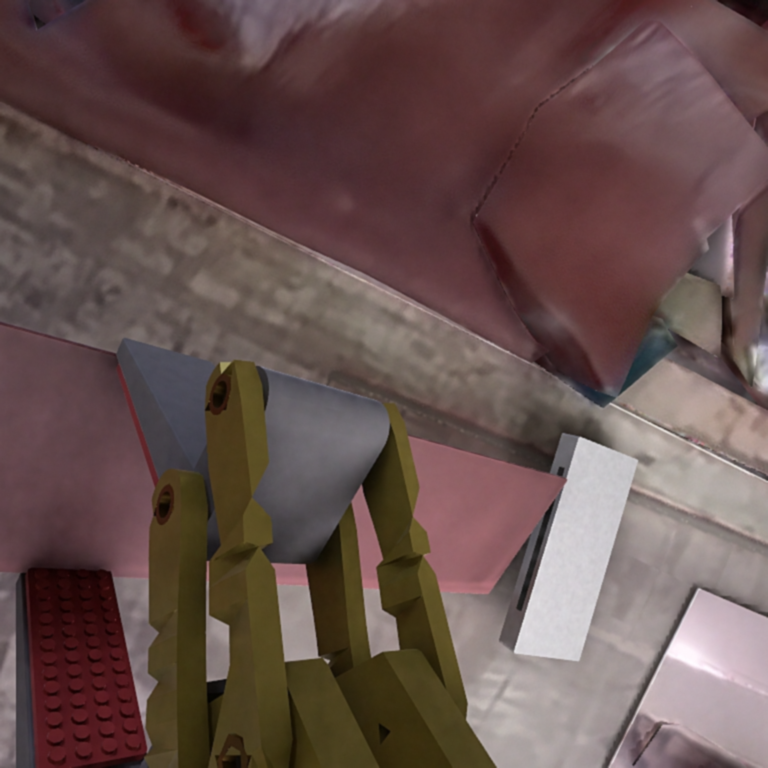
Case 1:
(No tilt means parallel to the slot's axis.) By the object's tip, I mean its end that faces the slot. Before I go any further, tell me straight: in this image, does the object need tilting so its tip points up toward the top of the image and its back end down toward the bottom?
No
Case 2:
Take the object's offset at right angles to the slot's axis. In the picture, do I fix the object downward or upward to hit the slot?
Fix it upward in the picture.
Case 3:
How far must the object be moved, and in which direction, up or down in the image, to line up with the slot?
1.7 mm up
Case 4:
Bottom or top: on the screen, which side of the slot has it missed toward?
bottom
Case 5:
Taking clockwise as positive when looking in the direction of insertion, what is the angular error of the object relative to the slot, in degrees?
22°
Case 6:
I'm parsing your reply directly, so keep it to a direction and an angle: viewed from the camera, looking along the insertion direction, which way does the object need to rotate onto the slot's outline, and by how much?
counterclockwise 22°
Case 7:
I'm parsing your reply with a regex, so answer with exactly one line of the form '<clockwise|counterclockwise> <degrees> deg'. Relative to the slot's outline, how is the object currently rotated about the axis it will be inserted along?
clockwise 22 deg
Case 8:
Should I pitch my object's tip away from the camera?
No.
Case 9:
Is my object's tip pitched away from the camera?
Yes.
